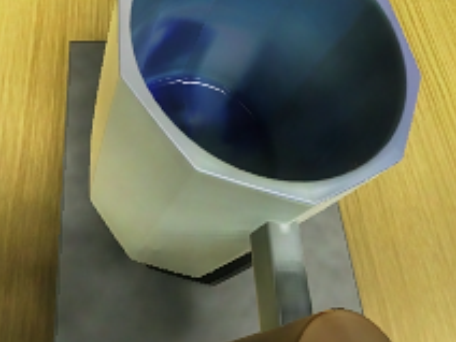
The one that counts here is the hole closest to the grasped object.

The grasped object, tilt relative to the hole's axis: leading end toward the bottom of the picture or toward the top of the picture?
down
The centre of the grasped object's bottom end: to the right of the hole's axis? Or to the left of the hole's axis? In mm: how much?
left, 9.8 mm
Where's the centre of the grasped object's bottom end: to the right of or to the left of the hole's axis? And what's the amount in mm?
left, 9.8 mm
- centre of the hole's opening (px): (203, 167)
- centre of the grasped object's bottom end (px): (186, 160)
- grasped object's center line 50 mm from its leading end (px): (218, 111)
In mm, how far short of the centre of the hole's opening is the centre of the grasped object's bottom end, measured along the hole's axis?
Hard to tell from this far: probably 0 to 24 mm. A closer look would help.
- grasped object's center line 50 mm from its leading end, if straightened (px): (211, 128)
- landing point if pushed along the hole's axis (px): (181, 166)
